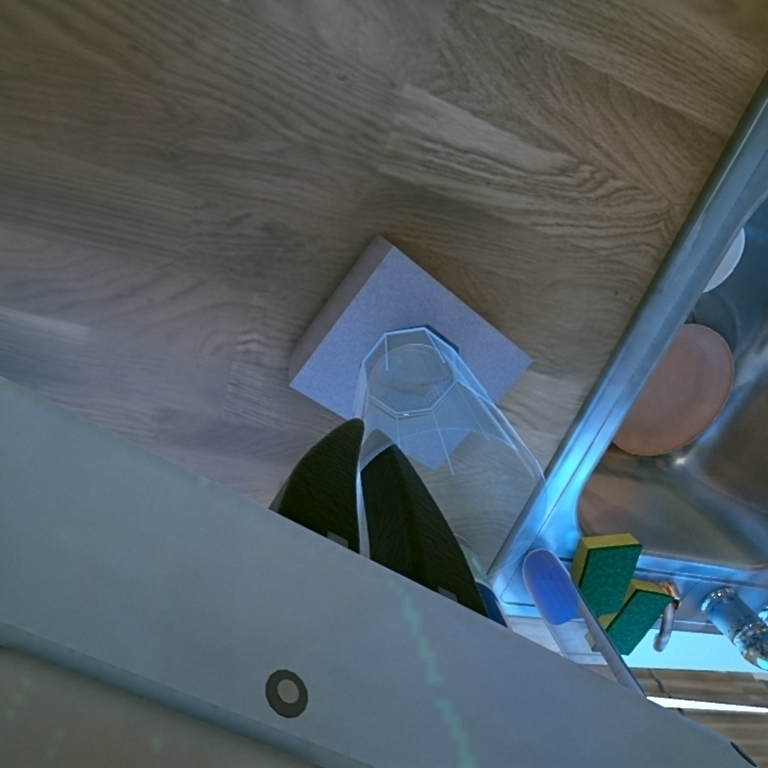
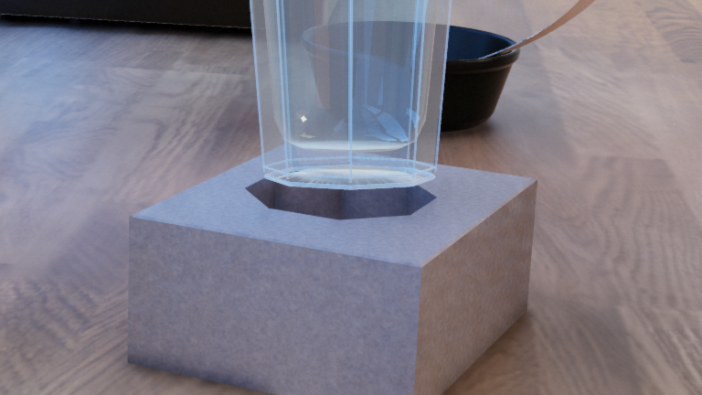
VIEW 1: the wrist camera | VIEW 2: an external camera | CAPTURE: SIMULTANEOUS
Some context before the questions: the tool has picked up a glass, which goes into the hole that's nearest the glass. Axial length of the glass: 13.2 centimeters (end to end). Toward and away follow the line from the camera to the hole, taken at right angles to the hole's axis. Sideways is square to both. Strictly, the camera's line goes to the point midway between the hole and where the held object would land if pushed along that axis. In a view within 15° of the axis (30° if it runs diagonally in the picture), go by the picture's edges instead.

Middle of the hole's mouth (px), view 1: (411, 374)
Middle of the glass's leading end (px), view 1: (409, 372)
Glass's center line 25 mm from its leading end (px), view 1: (413, 389)
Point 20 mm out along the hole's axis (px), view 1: (419, 387)
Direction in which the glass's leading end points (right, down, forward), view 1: [-0.05, -0.43, 0.90]
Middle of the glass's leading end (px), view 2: (349, 179)
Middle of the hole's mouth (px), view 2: (340, 192)
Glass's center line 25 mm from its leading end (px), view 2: (350, 110)
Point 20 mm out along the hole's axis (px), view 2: (343, 138)
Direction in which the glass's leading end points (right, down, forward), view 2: [-0.01, 0.99, 0.14]
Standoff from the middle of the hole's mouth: 4.1 mm
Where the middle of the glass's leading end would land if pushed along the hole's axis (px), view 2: (349, 190)
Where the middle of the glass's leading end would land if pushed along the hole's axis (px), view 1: (408, 369)
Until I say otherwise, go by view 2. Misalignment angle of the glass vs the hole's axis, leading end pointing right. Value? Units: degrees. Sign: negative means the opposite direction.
2
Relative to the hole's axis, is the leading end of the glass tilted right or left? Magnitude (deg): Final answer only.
Right, 2°
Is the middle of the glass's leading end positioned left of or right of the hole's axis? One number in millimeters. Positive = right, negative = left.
3.0
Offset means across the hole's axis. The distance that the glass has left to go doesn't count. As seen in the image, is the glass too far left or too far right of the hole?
Too far right
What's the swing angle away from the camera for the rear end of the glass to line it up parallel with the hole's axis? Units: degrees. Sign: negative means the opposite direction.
-7
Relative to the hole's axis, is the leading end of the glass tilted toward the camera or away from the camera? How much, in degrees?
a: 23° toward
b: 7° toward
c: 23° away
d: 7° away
b
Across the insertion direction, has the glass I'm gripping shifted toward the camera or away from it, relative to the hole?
It has shifted away from the camera.
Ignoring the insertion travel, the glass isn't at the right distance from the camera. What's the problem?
It's too far from the camera.
